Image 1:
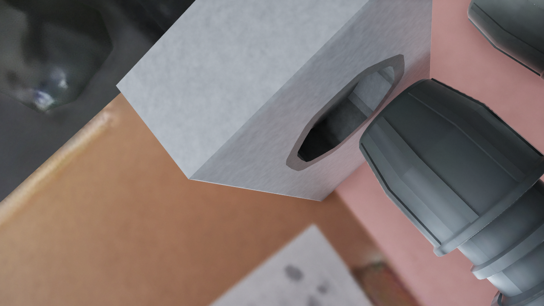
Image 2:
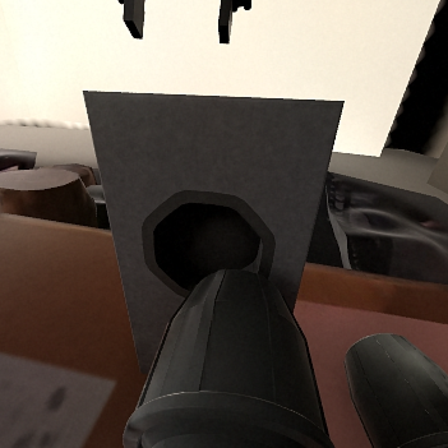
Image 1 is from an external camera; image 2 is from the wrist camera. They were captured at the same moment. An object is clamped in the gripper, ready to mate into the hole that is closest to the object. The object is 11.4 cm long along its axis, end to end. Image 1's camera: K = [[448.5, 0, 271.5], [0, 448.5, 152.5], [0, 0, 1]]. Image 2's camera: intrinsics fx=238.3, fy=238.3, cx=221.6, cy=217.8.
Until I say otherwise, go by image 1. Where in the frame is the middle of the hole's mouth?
[347, 117]

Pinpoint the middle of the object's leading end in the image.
[392, 112]

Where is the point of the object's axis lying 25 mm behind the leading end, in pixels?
[444, 163]

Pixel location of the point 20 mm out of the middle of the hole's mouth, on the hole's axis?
[390, 160]

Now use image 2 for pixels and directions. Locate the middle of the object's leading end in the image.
[237, 301]

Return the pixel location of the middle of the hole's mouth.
[206, 253]

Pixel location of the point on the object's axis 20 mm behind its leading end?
[233, 351]

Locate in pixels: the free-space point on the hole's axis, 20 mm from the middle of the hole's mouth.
[195, 291]

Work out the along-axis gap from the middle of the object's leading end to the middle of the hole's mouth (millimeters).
5.6

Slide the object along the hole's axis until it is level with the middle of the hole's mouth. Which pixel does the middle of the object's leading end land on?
[237, 291]

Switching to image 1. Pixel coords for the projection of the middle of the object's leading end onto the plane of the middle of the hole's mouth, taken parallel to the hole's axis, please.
[381, 102]

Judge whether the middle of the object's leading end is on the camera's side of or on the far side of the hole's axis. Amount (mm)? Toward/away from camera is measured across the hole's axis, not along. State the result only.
18.4 mm to the far side

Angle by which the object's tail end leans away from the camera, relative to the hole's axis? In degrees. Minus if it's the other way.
1

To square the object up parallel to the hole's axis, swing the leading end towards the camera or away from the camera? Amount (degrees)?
1 degree away

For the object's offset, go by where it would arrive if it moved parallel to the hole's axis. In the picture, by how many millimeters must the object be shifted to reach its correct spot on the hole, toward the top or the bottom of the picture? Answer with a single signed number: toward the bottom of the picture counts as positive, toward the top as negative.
+11.6 mm

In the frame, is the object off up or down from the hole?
up
